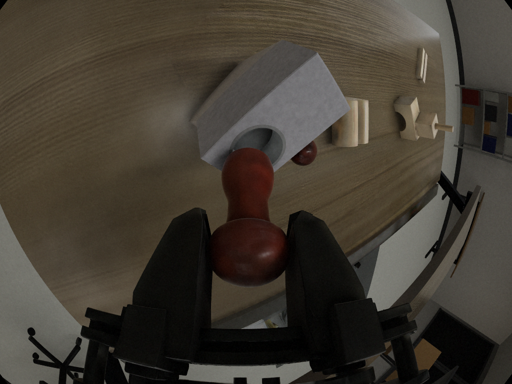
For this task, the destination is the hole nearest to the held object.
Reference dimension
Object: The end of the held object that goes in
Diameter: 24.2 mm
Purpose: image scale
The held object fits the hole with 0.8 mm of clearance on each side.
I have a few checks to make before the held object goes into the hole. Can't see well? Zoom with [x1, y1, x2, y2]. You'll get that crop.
[140, 130, 350, 340]
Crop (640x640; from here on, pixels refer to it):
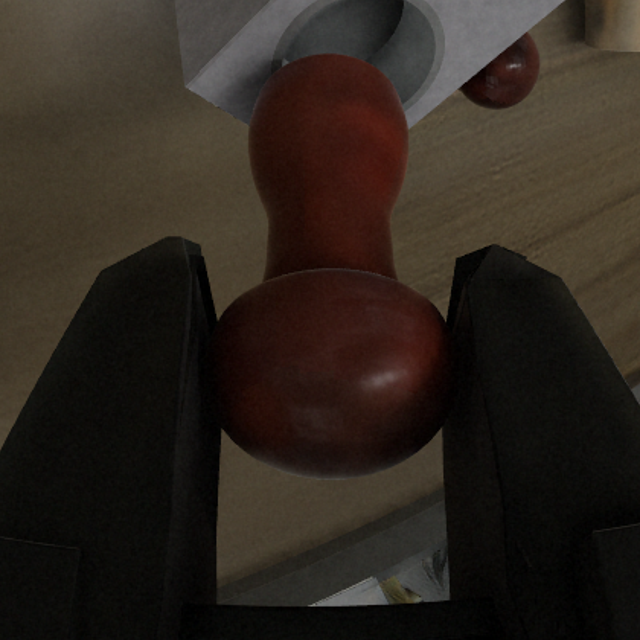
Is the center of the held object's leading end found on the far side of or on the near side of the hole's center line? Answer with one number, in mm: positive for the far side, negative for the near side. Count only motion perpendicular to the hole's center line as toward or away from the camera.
2.9
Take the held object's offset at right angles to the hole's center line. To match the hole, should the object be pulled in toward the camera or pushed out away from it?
Pulled in
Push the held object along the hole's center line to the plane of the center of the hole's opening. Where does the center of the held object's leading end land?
(321, 95)
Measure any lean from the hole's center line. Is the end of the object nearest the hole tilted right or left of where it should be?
right
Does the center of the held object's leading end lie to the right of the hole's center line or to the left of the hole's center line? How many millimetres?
7.9 mm left
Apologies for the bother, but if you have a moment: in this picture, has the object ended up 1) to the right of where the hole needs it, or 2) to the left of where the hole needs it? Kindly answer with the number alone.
2
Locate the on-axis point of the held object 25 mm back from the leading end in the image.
(329, 228)
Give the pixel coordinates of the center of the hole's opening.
(360, 63)
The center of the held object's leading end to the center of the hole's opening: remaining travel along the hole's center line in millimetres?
4.7 mm
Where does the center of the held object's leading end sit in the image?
(328, 112)
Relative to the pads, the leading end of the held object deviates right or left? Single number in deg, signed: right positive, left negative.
0
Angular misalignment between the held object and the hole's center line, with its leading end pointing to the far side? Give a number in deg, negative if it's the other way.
7
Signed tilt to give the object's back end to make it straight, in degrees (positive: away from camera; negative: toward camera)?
+7°
